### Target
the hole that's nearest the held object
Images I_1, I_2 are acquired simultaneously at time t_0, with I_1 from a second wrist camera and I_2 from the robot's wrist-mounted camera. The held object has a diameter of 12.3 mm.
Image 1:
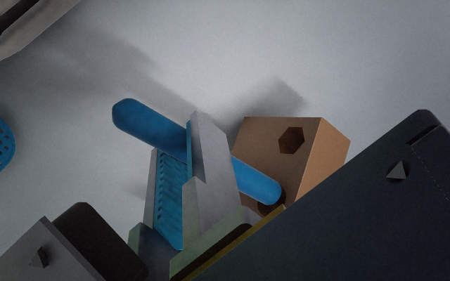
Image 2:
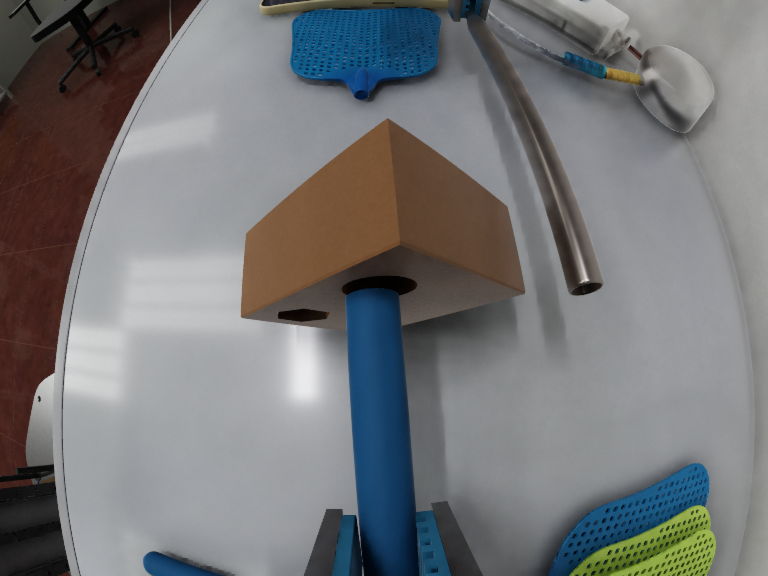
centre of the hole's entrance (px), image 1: (271, 199)
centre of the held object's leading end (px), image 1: (271, 193)
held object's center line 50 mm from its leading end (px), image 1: (200, 154)
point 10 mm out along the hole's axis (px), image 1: (258, 192)
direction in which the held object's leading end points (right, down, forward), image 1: [0.64, 0.39, 0.66]
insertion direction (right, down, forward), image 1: [0.65, 0.42, 0.63]
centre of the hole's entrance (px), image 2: (379, 288)
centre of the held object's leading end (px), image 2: (372, 296)
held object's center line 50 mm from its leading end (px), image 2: (387, 518)
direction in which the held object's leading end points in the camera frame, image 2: [-0.07, -0.94, 0.33]
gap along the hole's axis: 0.0011 m
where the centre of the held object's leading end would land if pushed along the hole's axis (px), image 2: (371, 292)
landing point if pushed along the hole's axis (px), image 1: (272, 193)
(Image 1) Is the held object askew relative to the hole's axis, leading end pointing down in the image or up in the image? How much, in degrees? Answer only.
up, 1°
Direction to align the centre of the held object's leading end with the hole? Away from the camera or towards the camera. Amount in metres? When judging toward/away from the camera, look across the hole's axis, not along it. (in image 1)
towards, 0.0013 m
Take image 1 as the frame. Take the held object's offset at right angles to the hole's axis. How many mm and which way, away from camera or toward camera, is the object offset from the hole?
1.3 mm away from the camera.
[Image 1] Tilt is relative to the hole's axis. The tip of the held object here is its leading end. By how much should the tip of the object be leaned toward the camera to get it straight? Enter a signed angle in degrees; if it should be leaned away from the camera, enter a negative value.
2°
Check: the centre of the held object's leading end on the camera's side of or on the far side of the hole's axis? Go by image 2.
far side
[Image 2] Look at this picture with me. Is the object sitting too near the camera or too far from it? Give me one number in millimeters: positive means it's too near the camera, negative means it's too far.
-2.5 mm
